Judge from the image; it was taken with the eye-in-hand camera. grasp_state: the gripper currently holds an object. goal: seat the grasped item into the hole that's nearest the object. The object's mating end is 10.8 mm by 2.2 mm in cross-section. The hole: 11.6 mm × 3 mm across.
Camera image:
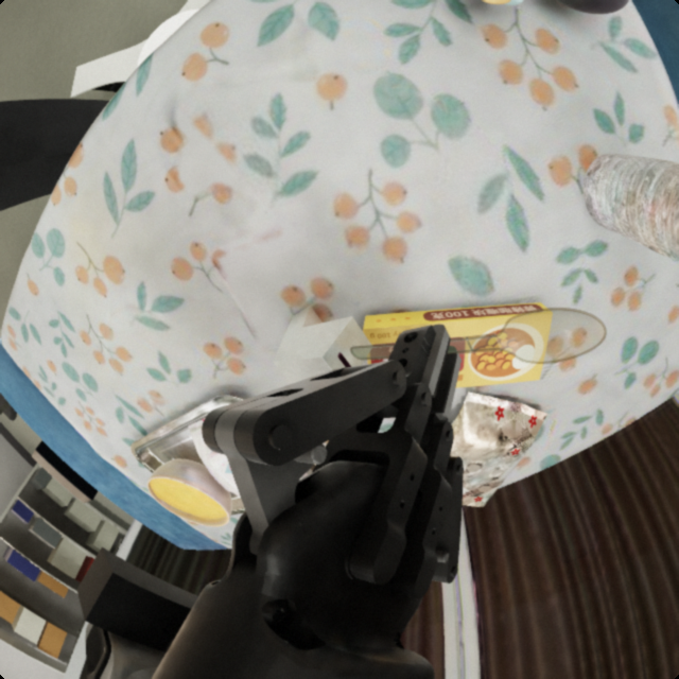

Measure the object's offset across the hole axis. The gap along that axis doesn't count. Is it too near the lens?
No
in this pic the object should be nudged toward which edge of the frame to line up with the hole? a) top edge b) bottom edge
b
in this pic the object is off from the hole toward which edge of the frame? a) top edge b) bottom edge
a
